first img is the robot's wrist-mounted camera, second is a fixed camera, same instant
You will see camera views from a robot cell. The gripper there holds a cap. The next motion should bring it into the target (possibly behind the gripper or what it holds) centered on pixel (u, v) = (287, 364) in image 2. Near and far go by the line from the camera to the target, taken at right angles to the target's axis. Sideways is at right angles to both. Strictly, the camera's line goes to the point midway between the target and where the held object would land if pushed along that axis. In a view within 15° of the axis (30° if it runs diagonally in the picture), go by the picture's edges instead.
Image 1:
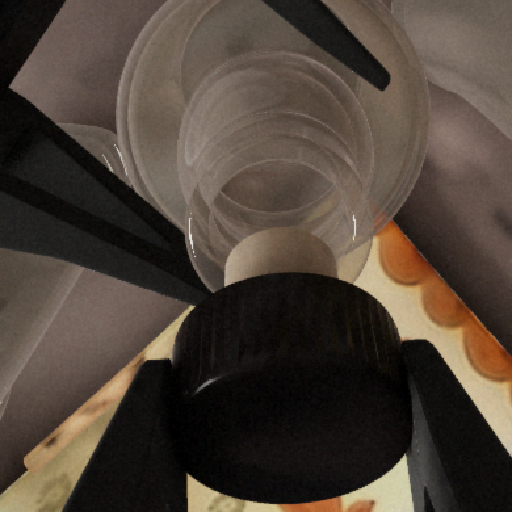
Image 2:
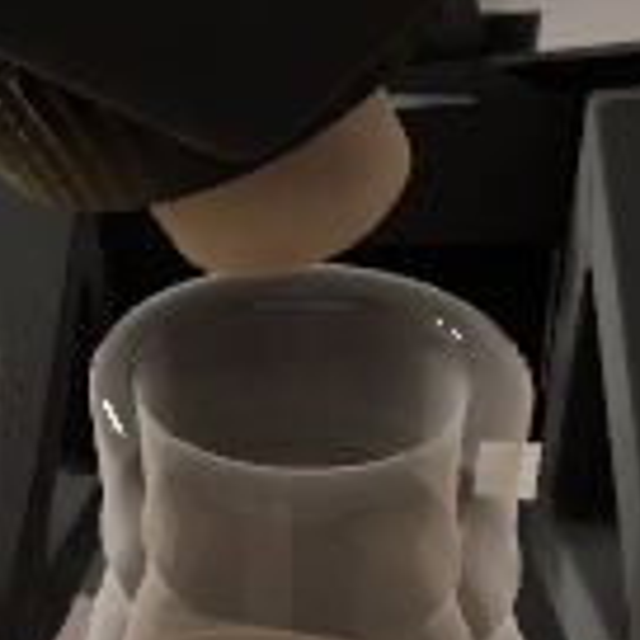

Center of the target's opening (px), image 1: [279, 231]
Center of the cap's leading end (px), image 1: [280, 264]
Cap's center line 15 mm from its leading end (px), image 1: [286, 350]
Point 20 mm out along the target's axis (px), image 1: [281, 279]
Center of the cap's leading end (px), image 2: [286, 198]
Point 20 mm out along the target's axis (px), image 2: [284, 134]
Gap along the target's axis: 14.9 mm
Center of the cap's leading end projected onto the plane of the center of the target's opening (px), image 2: [288, 363]
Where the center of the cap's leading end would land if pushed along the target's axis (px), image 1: [278, 231]
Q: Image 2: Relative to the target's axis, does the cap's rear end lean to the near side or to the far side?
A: Near side
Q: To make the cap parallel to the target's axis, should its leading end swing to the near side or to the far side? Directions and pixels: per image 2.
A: Near side
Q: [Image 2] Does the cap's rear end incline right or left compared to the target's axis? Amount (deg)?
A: 18.7° left
